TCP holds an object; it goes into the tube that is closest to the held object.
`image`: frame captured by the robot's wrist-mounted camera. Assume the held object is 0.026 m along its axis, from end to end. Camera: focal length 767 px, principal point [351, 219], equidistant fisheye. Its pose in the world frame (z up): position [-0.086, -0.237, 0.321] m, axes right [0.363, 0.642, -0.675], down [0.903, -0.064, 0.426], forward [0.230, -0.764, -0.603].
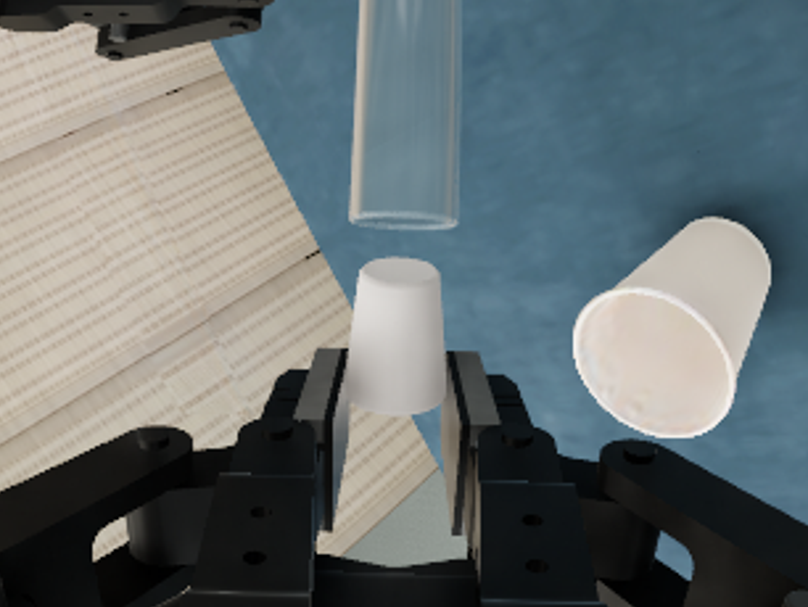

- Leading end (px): [399, 269]
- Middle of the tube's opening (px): [403, 224]
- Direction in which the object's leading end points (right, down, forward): [0.01, -0.96, -0.28]
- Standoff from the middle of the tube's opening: 0.0089 m
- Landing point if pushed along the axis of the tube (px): [401, 222]
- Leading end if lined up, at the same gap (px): [401, 270]

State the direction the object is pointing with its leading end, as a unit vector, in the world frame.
[-0.93, 0.29, -0.25]

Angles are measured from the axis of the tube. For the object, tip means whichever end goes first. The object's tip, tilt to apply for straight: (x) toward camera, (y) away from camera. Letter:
y

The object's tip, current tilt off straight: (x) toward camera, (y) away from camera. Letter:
x

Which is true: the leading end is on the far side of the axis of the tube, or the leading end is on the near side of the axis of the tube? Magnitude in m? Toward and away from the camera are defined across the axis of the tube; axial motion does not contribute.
Can't tell exactly from this view: somewhere between 0.0050 m to the near side and 0.0130 m to the far side. I'd look again from closer, or from another side.

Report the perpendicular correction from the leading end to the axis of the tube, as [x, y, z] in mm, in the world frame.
[0.8, -1.1, -1.4]
